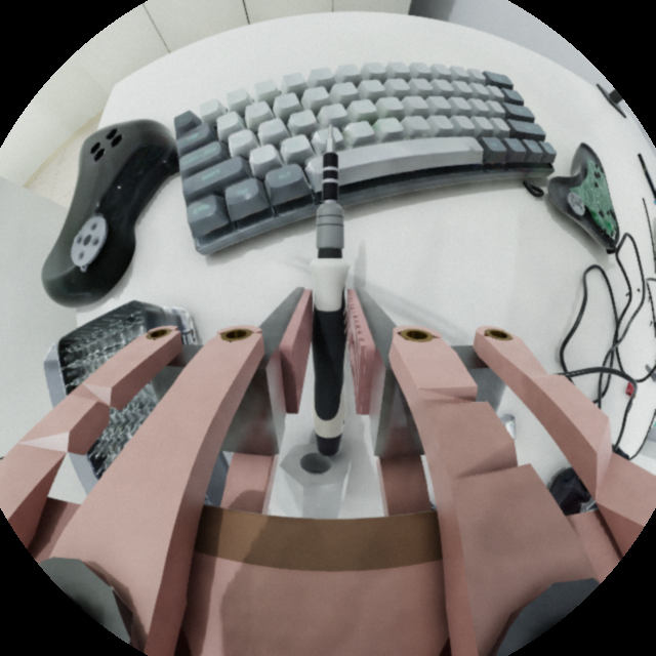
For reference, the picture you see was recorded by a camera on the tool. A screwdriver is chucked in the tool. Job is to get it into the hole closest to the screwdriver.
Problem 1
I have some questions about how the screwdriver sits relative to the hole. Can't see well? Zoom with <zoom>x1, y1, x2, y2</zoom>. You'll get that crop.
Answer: <zoom>260, 380, 390, 510</zoom>
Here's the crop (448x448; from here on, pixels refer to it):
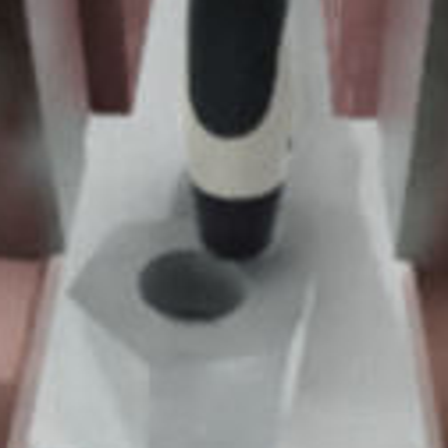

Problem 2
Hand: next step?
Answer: Swing the screwdriver's rear end 4° right, pivoting on its leading end. Move the screwdriver 6 mm left and 8 mm toward the camera. Then slide it straight in.
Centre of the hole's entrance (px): (193, 284)
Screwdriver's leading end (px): (236, 247)
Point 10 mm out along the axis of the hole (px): (197, 232)
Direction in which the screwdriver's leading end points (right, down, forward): [-0.01, 0.97, 0.23]
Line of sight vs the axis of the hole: 48°
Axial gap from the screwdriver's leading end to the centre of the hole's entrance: 1 mm
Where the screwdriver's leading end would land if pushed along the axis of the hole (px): (236, 252)
